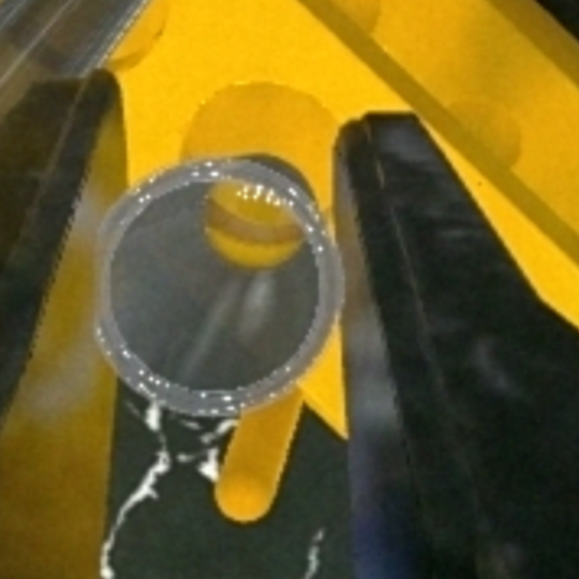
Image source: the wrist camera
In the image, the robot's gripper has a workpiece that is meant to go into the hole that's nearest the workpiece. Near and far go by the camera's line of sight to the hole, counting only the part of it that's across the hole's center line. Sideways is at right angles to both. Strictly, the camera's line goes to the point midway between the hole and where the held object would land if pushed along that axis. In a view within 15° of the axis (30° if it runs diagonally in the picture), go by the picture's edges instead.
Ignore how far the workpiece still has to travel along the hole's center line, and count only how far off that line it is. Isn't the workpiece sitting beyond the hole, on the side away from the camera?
Yes

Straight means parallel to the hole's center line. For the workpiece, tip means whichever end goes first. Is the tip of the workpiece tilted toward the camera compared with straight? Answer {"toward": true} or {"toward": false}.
{"toward": false}

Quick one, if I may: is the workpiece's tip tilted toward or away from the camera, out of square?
Away
